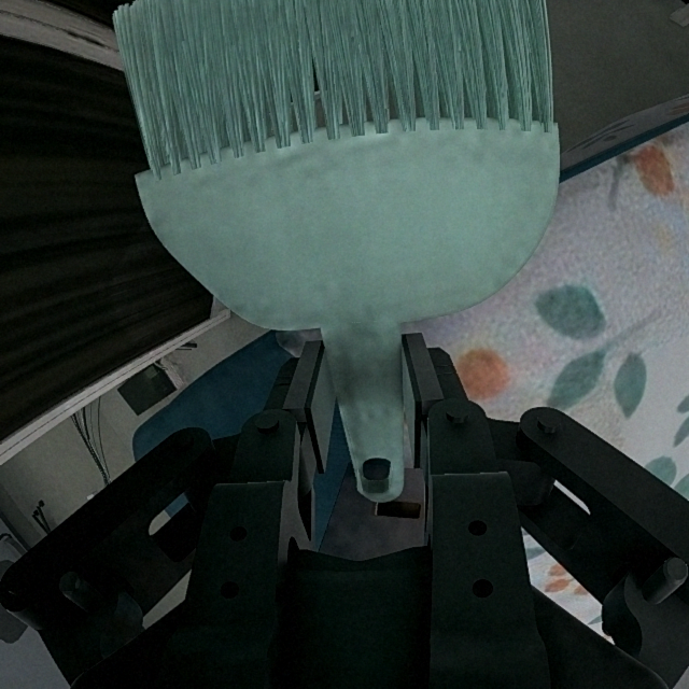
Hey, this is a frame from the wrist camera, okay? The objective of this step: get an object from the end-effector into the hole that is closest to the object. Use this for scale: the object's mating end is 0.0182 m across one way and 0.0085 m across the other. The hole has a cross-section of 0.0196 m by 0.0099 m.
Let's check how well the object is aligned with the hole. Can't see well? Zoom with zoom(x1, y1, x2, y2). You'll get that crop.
zoom(270, 360, 500, 590)
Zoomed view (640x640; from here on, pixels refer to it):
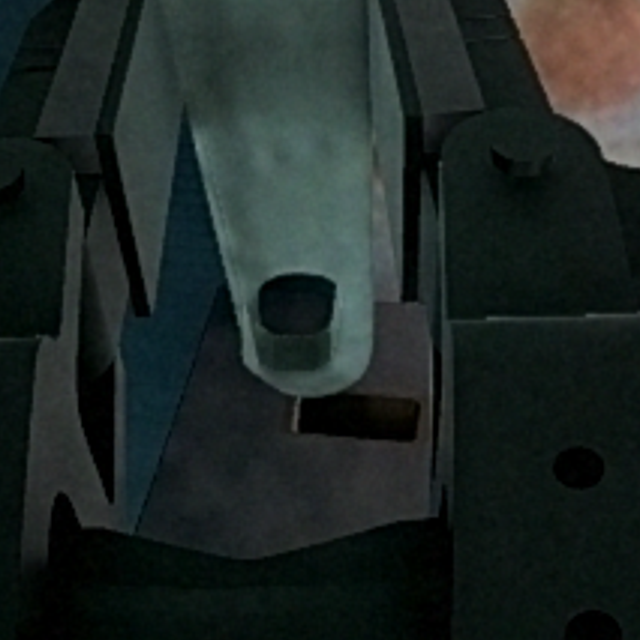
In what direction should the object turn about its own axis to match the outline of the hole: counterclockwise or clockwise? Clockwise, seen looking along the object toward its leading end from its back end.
Clockwise
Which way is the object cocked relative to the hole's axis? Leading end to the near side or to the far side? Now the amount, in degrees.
Far side, 9°
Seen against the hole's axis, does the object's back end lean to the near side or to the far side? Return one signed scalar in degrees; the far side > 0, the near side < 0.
-9
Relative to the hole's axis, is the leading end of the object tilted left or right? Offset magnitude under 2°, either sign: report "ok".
Right
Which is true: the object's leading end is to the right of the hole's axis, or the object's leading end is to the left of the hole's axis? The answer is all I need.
Left
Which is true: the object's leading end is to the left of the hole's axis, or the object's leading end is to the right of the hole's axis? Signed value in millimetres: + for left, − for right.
7.1
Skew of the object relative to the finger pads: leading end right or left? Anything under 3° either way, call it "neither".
neither
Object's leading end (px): (314, 379)
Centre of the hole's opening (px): (357, 415)
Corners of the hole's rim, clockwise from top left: (299, 388), (421, 399), (419, 443), (290, 431)
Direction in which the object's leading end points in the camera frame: [0.13, 0.88, 0.46]
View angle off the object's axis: 38°
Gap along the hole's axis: 8.2 mm
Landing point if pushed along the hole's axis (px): (311, 416)
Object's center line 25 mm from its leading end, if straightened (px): (321, 249)
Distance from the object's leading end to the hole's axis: 7.1 mm
